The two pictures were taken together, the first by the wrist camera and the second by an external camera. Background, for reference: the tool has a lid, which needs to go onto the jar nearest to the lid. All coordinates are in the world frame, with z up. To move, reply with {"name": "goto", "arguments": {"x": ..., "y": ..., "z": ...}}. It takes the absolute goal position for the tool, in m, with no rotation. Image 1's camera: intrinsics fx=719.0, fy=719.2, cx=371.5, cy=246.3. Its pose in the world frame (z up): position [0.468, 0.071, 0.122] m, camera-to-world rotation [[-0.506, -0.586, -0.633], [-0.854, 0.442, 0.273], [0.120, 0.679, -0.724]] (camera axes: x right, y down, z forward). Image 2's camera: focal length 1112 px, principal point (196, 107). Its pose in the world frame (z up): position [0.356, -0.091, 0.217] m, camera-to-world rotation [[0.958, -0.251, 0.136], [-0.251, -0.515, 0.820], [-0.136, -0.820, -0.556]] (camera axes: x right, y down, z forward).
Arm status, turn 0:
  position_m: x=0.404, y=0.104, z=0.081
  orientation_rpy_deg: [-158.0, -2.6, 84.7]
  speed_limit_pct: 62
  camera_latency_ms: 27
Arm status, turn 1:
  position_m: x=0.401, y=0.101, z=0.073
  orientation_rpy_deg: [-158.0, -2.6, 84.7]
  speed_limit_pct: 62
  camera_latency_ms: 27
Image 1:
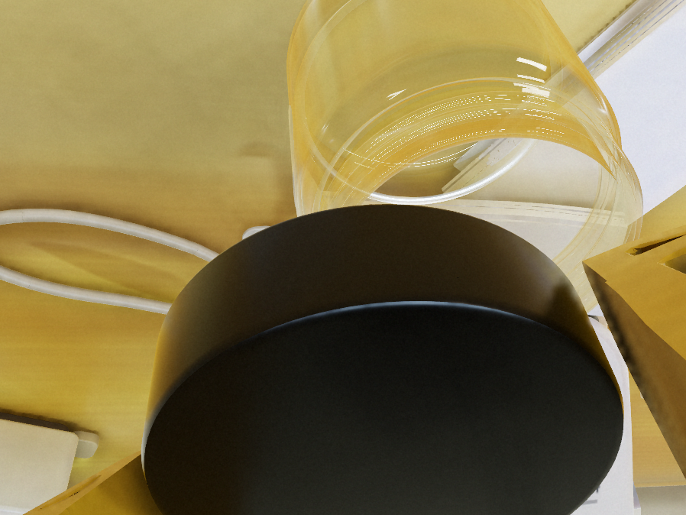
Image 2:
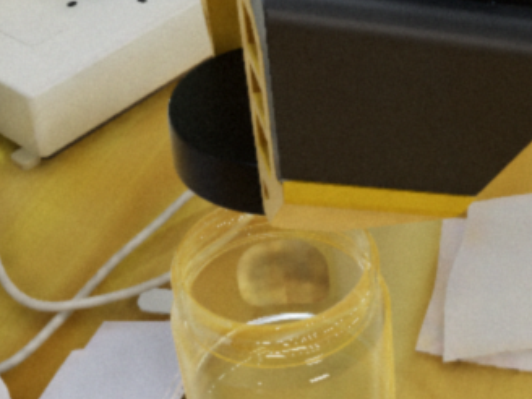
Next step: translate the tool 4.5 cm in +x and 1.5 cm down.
{"name": "goto", "arguments": {"x": 0.446, "y": 0.101, "z": 0.058}}

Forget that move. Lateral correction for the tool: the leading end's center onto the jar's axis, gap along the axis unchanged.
{"name": "goto", "arguments": {"x": 0.392, "y": 0.087, "z": 0.073}}
